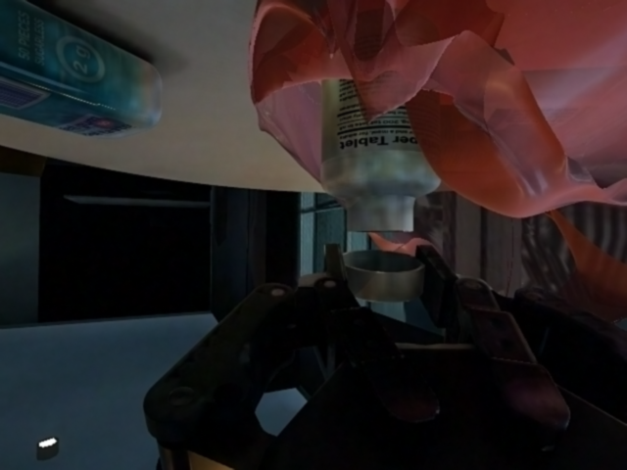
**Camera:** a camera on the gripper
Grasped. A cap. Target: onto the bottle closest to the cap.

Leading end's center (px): (380, 260)
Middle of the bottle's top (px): (379, 231)
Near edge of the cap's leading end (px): (379, 272)
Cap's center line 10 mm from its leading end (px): (379, 281)
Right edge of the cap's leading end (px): (425, 263)
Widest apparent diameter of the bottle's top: 66 px
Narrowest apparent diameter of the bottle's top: 2 px
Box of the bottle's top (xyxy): [347, 230, 412, 232]
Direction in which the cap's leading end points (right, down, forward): [0.02, -0.98, -0.20]
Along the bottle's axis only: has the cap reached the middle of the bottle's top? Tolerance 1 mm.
No
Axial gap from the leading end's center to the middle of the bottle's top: 13.3 mm
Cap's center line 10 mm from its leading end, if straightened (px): (380, 282)
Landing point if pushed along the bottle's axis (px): (380, 231)
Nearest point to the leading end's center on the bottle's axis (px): (379, 259)
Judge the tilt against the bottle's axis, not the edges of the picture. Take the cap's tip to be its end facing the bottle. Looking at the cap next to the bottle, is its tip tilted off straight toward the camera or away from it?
Its tip is tilted off toward the camera.
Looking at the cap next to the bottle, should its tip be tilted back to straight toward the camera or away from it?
Its tip should be tilted back away from the camera.
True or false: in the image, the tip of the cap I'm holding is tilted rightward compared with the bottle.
True
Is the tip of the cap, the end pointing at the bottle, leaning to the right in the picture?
Yes
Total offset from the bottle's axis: 7.1 mm
